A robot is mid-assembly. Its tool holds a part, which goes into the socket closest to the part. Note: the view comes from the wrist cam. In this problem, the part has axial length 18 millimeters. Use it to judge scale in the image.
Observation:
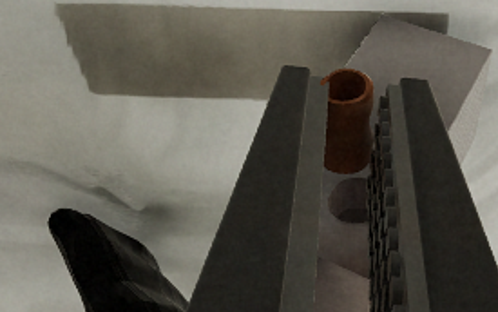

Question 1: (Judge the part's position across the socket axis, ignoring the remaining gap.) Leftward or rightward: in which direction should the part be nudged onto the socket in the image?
Rightward
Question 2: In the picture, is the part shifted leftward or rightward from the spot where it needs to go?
It's shifted leftward.
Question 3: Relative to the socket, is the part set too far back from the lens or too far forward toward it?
Too far forward toward the lens, 1.8 mm.
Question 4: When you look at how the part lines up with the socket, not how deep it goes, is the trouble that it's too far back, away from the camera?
No
